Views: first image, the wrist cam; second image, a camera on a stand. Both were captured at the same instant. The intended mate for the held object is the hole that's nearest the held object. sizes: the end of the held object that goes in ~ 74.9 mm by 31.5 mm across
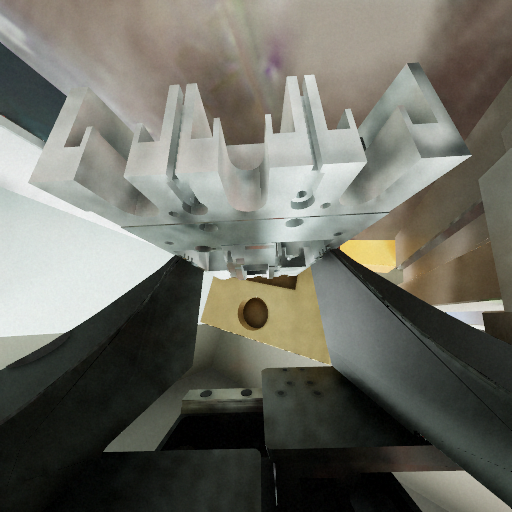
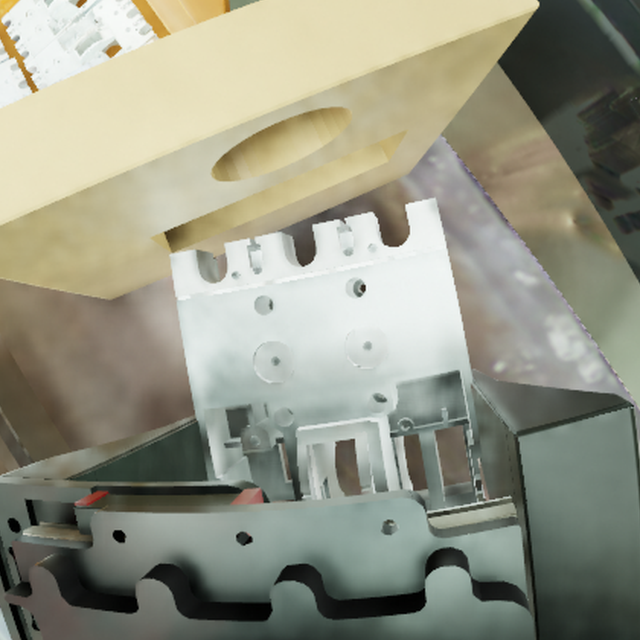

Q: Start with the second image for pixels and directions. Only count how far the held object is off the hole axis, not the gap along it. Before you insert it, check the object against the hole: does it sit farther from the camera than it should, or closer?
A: Farther

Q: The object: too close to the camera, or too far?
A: Too far

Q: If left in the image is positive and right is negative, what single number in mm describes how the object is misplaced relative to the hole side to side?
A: -2.4 mm

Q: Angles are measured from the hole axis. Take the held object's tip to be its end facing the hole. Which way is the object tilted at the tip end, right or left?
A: Right
